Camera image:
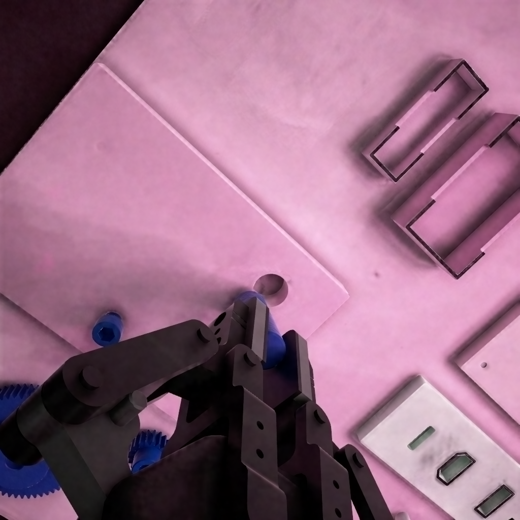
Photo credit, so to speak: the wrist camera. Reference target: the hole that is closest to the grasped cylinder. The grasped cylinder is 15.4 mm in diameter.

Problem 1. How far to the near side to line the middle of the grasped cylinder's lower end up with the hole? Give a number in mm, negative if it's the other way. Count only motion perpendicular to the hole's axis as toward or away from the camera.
+3.5
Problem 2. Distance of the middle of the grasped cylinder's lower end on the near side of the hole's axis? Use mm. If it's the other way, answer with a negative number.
-3.5
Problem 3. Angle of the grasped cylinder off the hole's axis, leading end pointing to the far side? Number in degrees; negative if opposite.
+2
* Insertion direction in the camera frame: [-0.09, -0.31, 0.95]
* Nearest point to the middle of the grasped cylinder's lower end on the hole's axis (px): [271, 294]
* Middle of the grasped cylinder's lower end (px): [248, 306]
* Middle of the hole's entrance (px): [270, 290]
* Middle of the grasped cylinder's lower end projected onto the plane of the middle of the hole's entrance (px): [248, 303]
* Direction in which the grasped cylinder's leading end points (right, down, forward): [-0.14, -0.26, 0.96]
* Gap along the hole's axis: 4.1 mm
